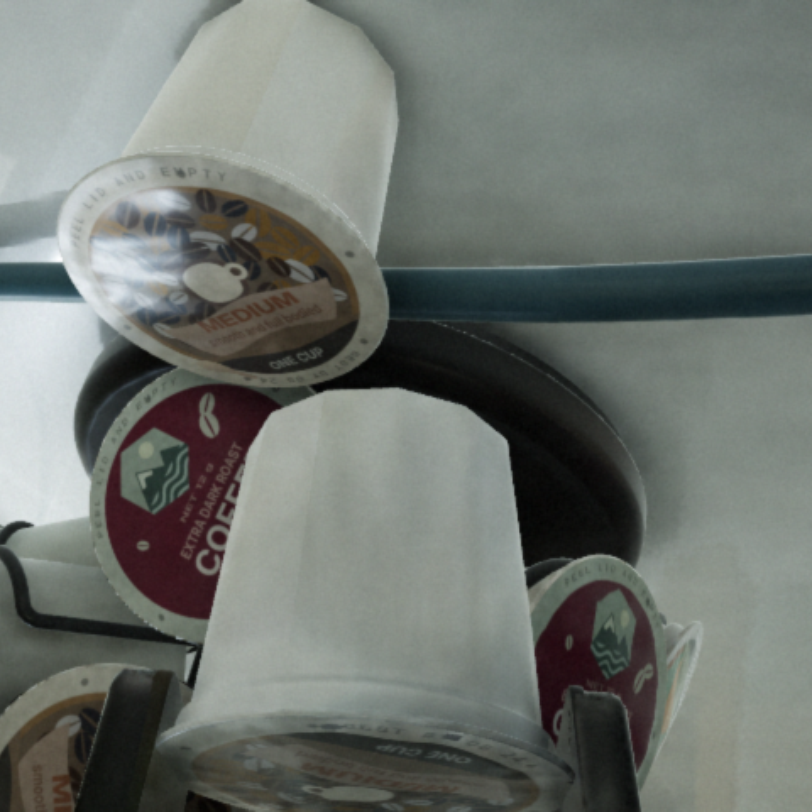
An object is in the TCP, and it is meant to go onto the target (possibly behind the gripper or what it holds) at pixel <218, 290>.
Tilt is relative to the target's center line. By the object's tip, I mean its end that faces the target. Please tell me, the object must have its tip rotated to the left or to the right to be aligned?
To the right.

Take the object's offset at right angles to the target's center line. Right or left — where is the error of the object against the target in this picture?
Right

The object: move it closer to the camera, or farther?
Closer

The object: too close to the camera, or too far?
Too far
